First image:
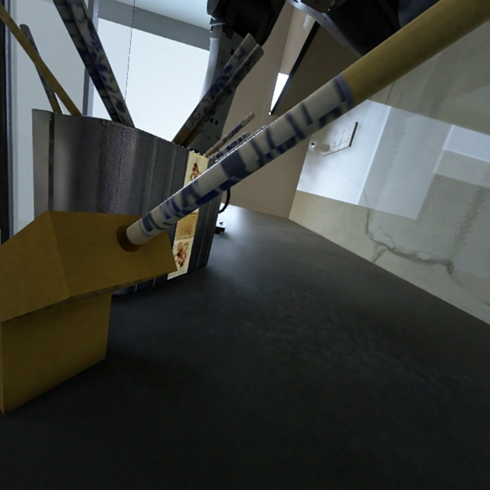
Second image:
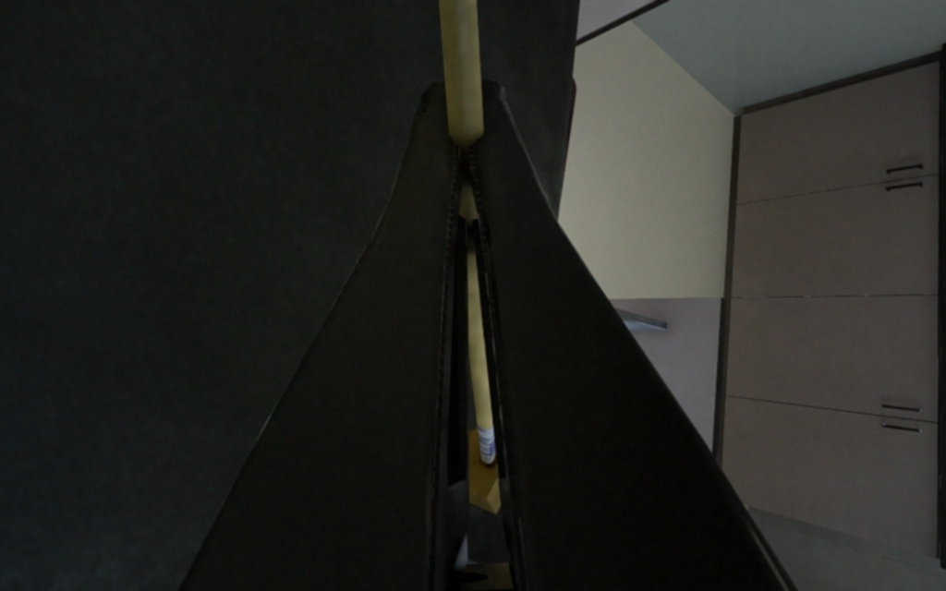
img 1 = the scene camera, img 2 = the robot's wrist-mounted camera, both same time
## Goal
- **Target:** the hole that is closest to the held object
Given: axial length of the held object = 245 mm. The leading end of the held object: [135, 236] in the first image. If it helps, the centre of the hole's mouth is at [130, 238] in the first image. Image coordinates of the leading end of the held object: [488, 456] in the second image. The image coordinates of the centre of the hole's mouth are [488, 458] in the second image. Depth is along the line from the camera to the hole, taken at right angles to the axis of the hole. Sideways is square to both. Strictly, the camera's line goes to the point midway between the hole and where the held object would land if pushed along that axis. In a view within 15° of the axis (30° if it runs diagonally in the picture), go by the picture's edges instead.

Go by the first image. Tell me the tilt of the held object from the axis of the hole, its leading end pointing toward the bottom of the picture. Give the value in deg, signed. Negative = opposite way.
6

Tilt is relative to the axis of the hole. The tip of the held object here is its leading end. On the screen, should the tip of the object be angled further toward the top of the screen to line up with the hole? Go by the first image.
Yes
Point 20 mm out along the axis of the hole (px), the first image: [171, 218]
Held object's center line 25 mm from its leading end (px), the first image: [187, 200]
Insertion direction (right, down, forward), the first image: [-0.85, 0.28, 0.44]
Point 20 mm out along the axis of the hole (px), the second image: [484, 447]
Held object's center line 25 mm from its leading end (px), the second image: [487, 446]
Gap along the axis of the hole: 2.6 mm
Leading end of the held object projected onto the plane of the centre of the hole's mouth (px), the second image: [488, 458]
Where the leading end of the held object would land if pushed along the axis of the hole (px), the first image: [130, 238]

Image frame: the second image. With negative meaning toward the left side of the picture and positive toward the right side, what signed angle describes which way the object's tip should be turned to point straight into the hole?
+4°

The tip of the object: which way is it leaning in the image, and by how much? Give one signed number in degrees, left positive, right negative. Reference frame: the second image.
4°
